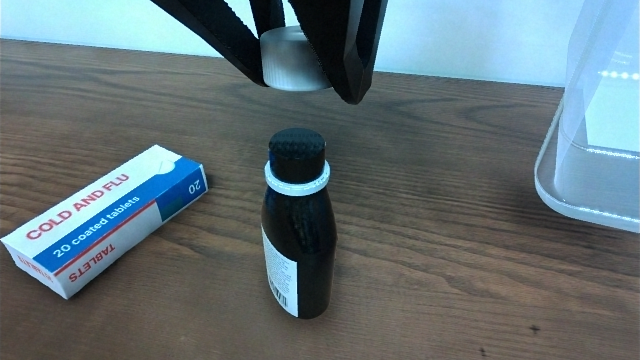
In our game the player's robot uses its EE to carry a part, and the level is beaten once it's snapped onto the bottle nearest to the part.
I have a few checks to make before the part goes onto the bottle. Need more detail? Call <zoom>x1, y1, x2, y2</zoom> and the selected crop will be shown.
<zoom>190, 0, 400, 210</zoom>
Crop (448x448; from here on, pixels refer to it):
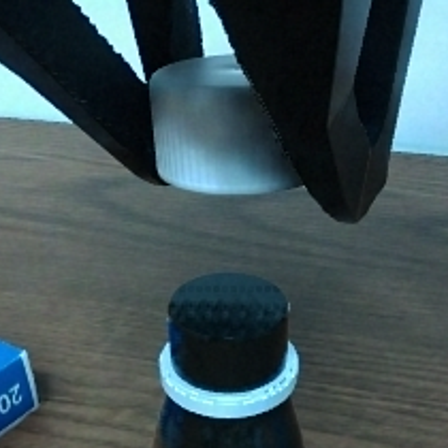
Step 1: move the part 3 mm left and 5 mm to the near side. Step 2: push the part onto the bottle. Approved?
No. That move goes the wrong way. Tilt the part's upper end 3° right and 6° to the near side, pivoting on its bottom. Shift the part 3 mm left and 5 mm to the far side. Then guide it straight on.
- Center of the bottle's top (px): x=228, y=303
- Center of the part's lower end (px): x=246, y=165
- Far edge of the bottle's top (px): x=229, y=270
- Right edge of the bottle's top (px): x=290, y=303
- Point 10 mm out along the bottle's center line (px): x=228, y=260
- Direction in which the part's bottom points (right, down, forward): [0.03, 0.83, 0.55]
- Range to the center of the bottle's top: 15.2 cm
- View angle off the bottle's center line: 57°
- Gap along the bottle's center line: 31 mm
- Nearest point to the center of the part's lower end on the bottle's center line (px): x=226, y=153
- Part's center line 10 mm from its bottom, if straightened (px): x=246, y=106
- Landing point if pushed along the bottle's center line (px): x=245, y=316
